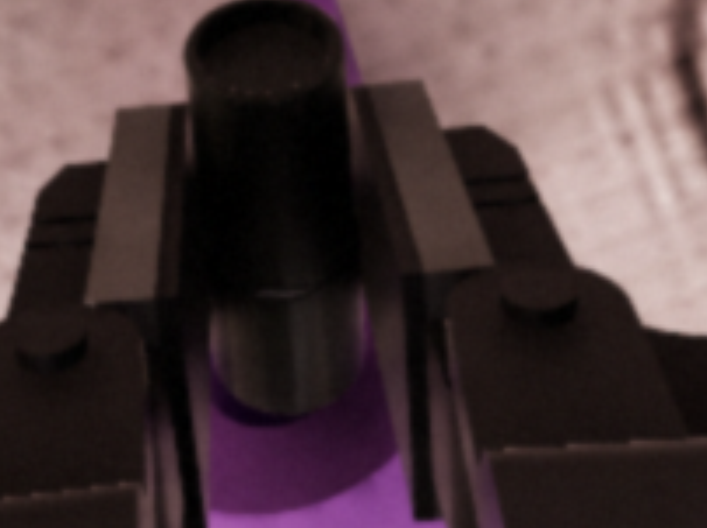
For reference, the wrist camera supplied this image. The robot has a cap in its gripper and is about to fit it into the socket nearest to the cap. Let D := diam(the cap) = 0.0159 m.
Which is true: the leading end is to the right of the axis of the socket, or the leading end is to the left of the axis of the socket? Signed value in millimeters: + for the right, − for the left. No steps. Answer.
1.7

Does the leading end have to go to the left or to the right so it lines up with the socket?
left

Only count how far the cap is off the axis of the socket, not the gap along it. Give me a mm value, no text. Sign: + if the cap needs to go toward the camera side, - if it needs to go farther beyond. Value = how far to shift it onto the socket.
-3.8

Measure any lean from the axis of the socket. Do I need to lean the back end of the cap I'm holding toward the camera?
No.

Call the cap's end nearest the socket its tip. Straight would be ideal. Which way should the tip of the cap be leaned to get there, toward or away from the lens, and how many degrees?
Toward the lens, 5°

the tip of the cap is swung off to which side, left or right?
left

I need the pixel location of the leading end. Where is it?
(288, 351)

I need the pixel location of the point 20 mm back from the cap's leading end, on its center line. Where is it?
(278, 227)

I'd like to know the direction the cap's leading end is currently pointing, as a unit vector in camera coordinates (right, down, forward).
[0.08, 0.71, 0.70]

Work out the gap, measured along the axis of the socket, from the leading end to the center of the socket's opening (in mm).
5.6

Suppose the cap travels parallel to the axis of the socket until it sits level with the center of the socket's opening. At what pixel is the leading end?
(301, 381)
